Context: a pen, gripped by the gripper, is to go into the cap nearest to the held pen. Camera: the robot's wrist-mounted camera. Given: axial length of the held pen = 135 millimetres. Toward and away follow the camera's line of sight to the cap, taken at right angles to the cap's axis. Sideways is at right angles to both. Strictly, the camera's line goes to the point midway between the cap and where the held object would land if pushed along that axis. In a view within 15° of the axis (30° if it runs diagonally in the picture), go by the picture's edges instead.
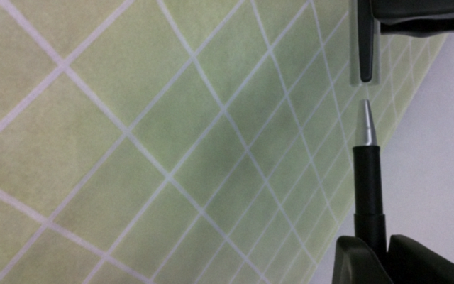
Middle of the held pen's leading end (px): [363, 100]
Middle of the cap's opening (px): [364, 84]
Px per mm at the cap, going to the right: 3.3
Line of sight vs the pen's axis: 77.6°
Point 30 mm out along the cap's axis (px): [365, 176]
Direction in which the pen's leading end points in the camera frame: [0.00, -0.99, 0.12]
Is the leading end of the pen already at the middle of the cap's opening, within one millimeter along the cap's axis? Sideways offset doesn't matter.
No
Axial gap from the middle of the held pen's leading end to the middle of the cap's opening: 4.9 mm
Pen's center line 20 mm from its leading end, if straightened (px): [364, 161]
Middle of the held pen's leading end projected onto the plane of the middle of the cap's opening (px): [363, 85]
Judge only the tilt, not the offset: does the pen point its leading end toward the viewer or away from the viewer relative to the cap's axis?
Away
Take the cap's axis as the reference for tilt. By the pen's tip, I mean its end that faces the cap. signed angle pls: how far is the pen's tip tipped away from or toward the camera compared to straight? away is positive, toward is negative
+8.6°
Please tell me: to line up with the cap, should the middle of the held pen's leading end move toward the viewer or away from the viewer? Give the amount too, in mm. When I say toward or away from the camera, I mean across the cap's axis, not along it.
Hard to tell from this view: probably between 4.0 mm toward and 9.0 mm away. A closer look or another angle would help.
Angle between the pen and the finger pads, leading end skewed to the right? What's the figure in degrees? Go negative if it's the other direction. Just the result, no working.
0.0
